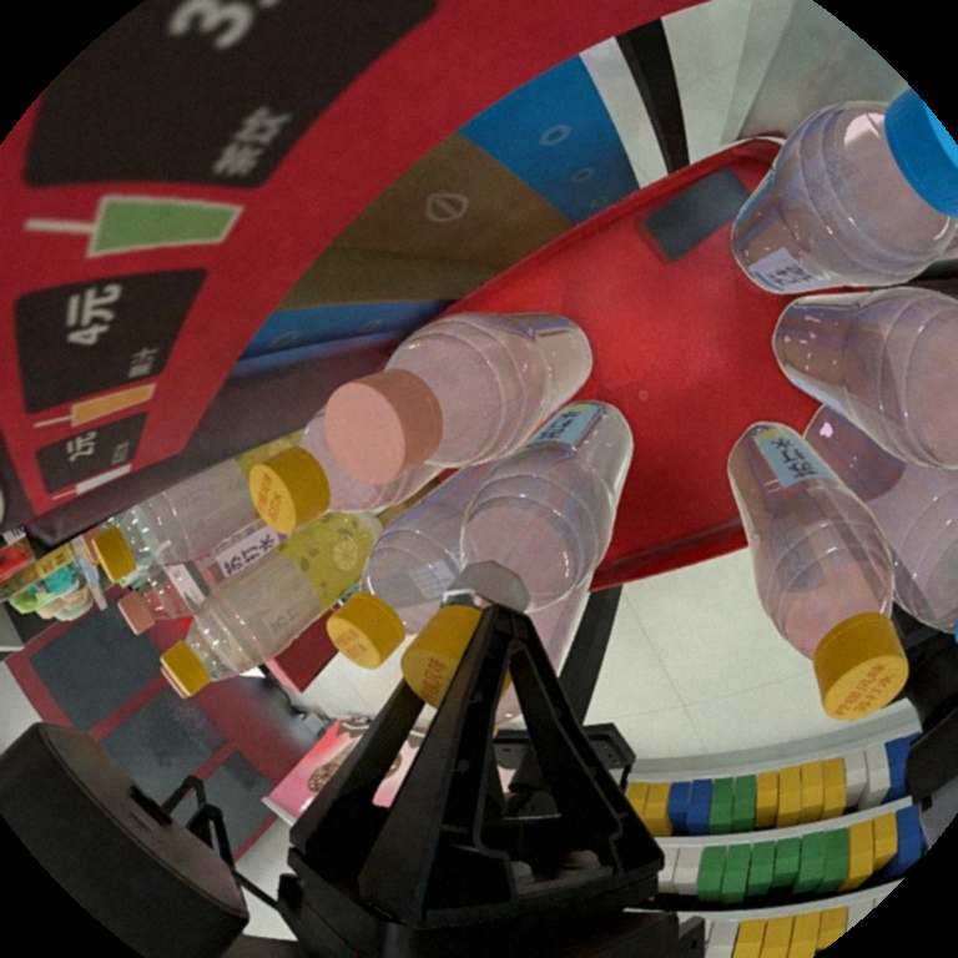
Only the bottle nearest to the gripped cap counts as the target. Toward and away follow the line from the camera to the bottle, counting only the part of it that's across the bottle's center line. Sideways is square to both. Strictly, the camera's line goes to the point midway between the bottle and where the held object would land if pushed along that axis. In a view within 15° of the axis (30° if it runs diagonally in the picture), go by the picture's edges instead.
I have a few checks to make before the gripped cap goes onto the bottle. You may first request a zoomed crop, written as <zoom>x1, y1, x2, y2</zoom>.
<zoom>410, 550, 600, 740</zoom>
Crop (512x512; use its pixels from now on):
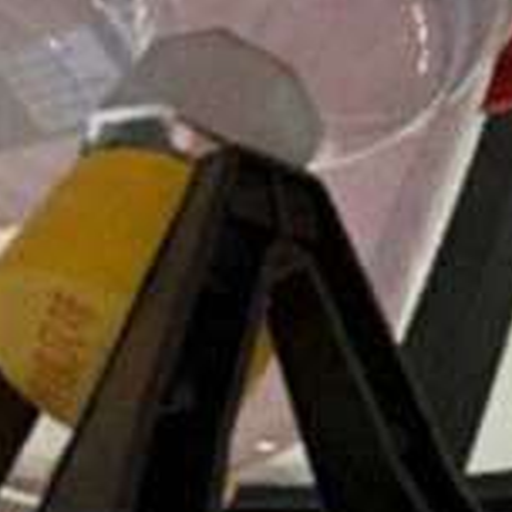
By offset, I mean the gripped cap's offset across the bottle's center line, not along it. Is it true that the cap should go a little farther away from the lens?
No
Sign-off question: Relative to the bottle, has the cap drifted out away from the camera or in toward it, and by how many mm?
Out away from the camera, 3 mm
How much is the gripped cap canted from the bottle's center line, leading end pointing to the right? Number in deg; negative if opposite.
1
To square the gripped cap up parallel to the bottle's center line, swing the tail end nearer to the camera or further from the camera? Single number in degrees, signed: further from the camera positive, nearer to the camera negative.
1
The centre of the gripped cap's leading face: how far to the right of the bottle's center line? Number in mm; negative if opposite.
4
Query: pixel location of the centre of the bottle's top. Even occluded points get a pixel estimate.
[172, 191]
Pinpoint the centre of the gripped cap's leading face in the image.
[173, 257]
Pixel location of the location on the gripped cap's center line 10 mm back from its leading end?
[131, 317]
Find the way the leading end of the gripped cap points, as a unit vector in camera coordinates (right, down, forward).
[0.44, -0.36, 0.82]
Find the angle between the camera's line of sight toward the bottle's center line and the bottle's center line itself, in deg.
51
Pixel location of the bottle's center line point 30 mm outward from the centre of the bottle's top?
[37, 380]
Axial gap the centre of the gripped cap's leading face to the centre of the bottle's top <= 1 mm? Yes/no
No
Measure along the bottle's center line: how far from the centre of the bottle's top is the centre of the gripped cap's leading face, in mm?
5 mm
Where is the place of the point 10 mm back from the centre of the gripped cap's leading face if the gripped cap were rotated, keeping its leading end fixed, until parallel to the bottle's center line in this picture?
[132, 318]
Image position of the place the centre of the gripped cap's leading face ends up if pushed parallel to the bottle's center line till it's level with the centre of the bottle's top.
[193, 226]
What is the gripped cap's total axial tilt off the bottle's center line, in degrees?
1
